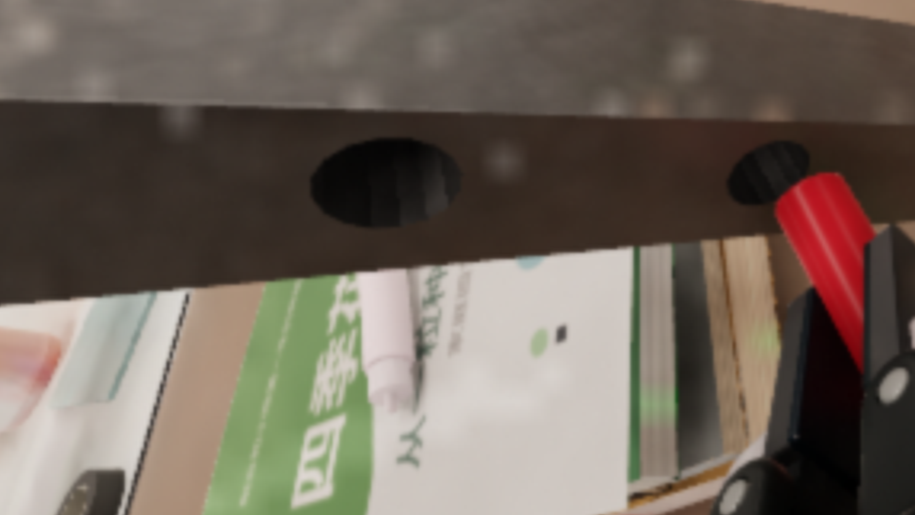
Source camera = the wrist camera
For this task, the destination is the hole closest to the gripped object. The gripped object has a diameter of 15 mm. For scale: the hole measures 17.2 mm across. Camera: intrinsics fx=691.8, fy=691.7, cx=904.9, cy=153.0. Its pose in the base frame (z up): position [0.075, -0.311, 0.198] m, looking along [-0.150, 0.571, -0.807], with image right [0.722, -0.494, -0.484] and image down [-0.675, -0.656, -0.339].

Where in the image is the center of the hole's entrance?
x=769, y=174
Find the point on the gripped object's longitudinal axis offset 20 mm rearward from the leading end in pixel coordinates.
x=855, y=278
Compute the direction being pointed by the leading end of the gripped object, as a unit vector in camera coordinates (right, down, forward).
[-0.50, -0.77, 0.40]
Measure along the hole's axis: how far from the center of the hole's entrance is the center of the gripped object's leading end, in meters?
0.0065 m
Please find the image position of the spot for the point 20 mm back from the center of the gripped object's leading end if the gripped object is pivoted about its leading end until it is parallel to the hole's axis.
x=853, y=269
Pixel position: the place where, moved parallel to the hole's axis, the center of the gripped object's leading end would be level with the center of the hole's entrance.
x=794, y=171
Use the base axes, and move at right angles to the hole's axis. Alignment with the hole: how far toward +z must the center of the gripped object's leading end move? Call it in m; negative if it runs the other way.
0.0047
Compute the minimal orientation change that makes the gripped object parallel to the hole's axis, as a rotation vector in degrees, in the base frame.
[-10, 0, 5]
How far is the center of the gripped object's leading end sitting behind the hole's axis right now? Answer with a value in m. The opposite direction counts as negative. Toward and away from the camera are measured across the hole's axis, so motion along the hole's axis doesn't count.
0.0032
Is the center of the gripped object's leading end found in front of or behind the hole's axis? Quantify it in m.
behind, 0.0032 m
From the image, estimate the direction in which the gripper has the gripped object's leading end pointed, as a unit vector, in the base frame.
[0.09, 0.98, 0.18]
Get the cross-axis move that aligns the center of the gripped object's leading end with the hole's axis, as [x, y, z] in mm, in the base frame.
[-3.1, 0.0, 4.7]
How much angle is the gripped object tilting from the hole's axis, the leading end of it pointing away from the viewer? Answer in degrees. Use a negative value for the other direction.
-11
